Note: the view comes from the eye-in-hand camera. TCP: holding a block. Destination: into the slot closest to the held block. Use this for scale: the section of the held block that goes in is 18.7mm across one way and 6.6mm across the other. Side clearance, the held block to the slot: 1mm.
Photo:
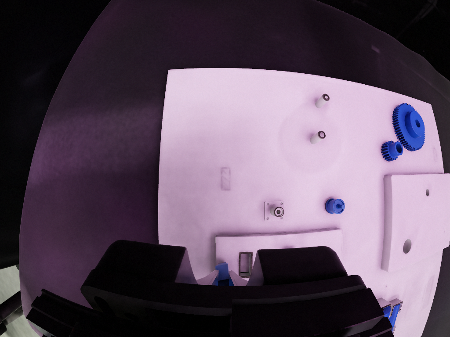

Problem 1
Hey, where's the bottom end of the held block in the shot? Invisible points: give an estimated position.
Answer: x=224, y=272
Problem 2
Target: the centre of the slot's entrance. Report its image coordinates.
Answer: x=245, y=265
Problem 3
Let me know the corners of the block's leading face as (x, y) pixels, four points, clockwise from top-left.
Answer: x=218, y=263, x=226, y=261, x=231, y=281, x=223, y=283
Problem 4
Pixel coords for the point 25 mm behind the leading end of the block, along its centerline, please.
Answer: x=224, y=284
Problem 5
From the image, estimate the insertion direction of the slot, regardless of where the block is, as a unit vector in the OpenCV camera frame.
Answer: [-0.02, 0.14, 0.99]
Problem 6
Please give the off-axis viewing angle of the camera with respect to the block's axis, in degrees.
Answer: 21.0 deg
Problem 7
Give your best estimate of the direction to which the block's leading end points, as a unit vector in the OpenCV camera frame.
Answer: [0.00, 0.14, 0.99]
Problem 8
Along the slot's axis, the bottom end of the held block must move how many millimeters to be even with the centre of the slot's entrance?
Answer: Can't tell exactly at this size: probably 1 to 20 mm. A closer look would settle it.
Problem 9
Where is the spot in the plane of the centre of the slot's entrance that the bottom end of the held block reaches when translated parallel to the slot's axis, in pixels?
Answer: x=224, y=271
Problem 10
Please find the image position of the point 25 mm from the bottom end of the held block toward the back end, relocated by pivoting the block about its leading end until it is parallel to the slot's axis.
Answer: x=225, y=284
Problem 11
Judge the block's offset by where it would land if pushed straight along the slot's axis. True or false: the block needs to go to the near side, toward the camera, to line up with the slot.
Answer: True
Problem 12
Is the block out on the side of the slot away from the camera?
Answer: Yes
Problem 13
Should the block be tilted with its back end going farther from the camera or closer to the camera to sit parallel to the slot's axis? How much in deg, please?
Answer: Closer, 0.2 deg
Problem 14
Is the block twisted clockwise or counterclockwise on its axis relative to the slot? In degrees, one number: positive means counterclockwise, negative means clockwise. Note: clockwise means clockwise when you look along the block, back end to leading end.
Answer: 13.5
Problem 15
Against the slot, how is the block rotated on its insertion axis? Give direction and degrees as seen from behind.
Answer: Anticlockwise 13.5°
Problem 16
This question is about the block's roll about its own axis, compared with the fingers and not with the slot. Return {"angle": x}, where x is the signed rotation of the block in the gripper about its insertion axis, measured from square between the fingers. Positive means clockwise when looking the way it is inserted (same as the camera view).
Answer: {"angle": -15.0}
